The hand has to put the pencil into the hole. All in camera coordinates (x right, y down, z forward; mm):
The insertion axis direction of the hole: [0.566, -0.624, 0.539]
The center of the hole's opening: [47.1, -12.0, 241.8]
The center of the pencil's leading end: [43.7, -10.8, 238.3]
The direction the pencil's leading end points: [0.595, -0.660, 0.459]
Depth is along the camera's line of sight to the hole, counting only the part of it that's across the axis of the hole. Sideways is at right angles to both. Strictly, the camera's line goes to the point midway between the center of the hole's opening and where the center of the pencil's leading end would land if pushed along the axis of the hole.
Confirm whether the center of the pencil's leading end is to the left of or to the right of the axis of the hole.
Left

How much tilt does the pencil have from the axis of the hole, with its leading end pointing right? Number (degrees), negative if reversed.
0.6

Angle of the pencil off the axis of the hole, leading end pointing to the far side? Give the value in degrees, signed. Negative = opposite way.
-5.2

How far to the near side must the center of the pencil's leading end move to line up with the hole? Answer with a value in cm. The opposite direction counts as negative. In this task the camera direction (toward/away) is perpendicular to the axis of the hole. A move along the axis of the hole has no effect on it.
-0.2
